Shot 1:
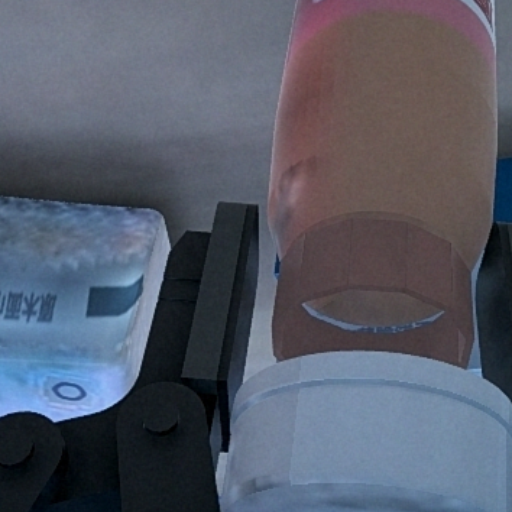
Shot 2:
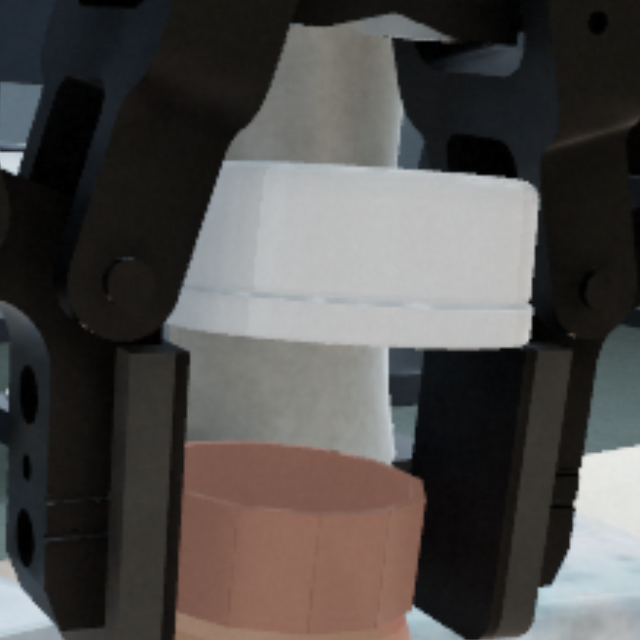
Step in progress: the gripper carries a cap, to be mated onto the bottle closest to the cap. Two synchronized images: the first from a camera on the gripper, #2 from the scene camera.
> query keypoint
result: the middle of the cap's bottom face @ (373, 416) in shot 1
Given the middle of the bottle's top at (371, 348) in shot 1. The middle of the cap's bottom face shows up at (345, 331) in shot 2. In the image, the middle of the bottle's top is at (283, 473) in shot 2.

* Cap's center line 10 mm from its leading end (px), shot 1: (370, 484)
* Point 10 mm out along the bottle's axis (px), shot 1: (369, 399)
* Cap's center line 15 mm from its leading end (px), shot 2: (353, 194)
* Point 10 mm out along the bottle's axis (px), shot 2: (290, 392)
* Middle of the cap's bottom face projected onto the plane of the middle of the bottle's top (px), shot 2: (328, 498)
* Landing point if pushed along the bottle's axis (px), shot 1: (376, 308)

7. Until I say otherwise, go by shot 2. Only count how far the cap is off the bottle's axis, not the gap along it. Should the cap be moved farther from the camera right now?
Yes

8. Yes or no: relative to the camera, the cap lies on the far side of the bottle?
No

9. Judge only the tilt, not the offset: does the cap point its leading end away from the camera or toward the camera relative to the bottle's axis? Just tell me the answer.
Toward

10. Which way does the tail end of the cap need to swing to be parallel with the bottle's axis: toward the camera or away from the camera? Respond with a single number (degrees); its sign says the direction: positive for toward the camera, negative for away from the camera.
5

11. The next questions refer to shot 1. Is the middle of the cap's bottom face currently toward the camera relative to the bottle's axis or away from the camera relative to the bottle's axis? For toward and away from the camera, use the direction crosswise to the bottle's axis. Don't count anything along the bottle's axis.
Toward

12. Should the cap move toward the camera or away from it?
away
